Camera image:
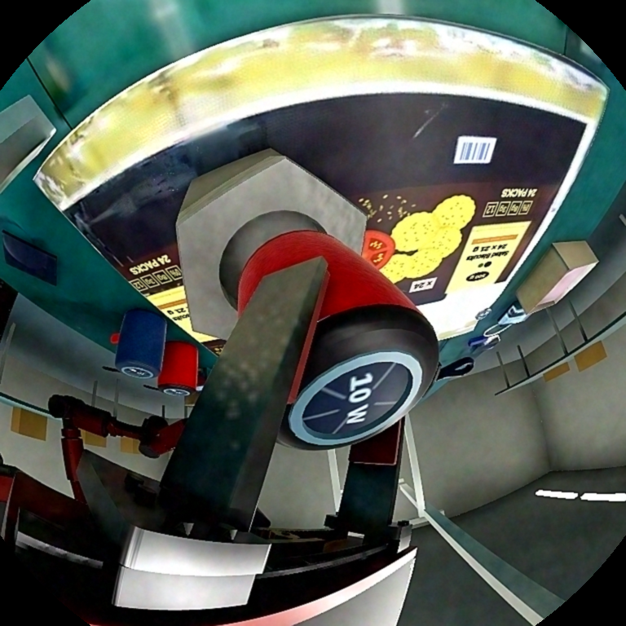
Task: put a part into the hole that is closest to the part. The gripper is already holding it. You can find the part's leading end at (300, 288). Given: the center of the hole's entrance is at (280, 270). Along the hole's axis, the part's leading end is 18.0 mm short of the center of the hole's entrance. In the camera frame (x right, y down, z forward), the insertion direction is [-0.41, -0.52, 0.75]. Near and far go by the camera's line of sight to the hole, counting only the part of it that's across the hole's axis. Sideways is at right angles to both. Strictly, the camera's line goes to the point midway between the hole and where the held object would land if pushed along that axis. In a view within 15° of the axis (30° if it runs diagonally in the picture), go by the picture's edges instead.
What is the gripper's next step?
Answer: Swing the part's back end 6 degrees right and 5 degrees away from the camera, pivoting on its leading end. Move the part 2 mm left and 8 mm toward the camera. Then push it straight in.

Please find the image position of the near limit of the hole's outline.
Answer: (243, 224)

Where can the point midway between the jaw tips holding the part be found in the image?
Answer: (350, 345)

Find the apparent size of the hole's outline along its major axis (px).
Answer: 121 px

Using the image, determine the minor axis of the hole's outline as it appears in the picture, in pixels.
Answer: 104 px

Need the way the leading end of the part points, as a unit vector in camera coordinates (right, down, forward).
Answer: [-0.27, -0.53, 0.80]

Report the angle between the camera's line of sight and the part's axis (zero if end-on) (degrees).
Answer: 31 degrees

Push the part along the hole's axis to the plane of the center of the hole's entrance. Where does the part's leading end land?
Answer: (290, 276)

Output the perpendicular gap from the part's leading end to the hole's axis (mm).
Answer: 9 mm
